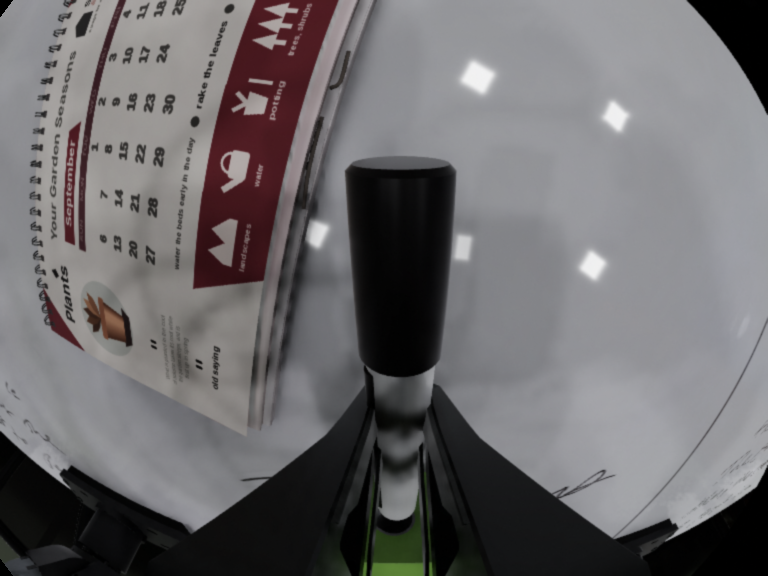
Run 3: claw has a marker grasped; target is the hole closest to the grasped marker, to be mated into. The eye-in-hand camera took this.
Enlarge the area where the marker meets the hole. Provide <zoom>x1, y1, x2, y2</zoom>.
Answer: <zoom>330, 400, 470, 540</zoom>
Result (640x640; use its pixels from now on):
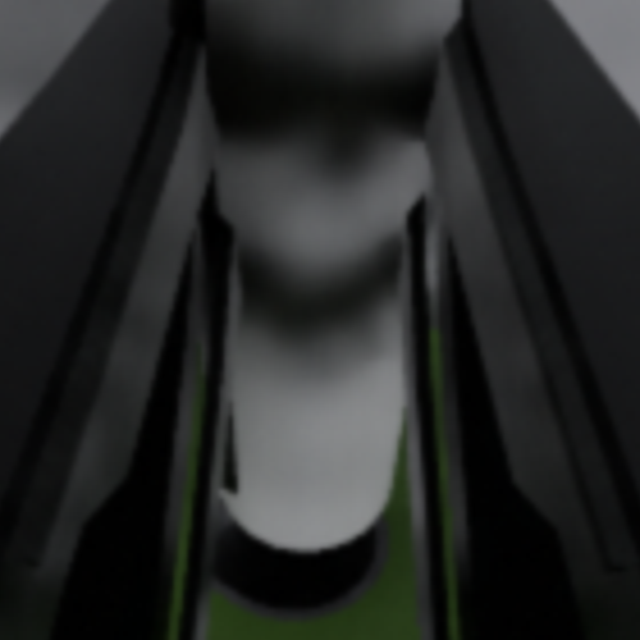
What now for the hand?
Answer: Tilt the marker's rear end 8 deg away from the camera, pivoting on its leading end. Shift the marker 1.5 mm left. Then slide it straight in.
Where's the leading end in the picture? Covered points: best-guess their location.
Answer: (305, 480)
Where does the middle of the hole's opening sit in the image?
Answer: (290, 541)
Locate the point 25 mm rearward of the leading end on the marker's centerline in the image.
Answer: (308, 380)
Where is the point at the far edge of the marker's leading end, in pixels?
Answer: (306, 408)
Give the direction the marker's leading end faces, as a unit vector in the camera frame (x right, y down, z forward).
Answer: [0.02, 0.86, 0.50]
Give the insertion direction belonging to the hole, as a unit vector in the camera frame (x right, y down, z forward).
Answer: [0.02, 0.93, 0.37]
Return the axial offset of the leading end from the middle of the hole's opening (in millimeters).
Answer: 14.0
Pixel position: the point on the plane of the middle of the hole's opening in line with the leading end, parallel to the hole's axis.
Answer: (304, 540)
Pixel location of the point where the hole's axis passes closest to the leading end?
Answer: (290, 481)
